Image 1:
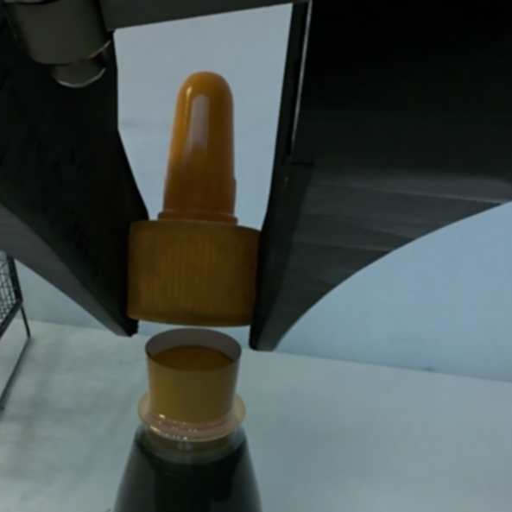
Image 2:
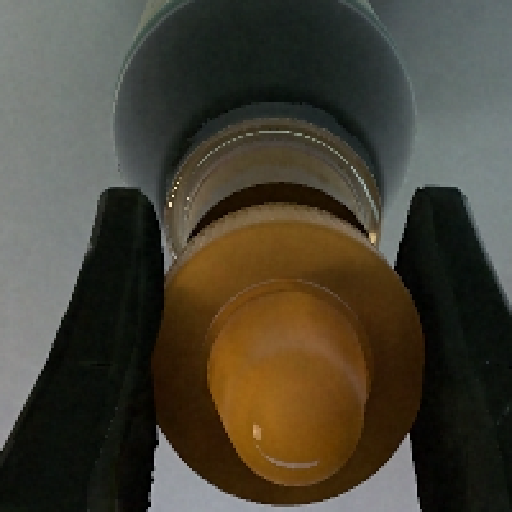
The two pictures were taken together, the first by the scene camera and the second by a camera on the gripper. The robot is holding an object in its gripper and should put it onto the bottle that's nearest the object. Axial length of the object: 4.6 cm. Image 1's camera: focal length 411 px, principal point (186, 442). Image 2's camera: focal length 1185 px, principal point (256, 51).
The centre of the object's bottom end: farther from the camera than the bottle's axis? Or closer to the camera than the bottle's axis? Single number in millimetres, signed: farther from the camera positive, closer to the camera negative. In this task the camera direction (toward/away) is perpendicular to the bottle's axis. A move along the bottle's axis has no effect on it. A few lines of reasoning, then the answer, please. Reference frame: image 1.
Image 1: leading end at (191, 318), bottle at (193, 347)
Image 2: leading end at (280, 331), bottle at (278, 276)
Let g be the gap along the axis, d the offset away from image 1's camera, and s the offset to the right in image 1
s ≈ -0.7 mm
In image 1 it looks 6.8 mm out along the axis: 0.9 g + 0.44 d = 6.8
In image 2 it looks 6.6 mm out along the axis: 0.4 g - 0.91 d - 0.06 s = 6.6
Solving: g = 9.1 mm, d = -3.2 mm
Answer: -3.2

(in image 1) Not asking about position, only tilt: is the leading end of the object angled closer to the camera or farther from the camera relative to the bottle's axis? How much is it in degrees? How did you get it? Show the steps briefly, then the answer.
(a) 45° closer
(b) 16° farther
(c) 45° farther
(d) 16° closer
If it were straight, the object would be seen about 68° from end-on
It's seen about 84° from end-on
Its tail end leans 84 - 68 = 16° farther from the camera, so its leading end points closer to the camera
Answer: d
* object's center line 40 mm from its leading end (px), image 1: (204, 113)
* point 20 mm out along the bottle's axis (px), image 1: (195, 267)
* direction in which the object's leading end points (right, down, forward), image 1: [-0.06, 0.92, 0.39]
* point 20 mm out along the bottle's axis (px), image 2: (285, 349)
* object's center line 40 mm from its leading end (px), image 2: (294, 411)
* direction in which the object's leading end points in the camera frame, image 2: [-0.01, 0.06, 1.00]
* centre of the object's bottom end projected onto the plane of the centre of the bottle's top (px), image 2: (277, 299)
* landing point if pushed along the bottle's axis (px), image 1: (190, 353)

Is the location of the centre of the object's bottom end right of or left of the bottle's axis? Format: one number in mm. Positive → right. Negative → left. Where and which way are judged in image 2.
-0.4
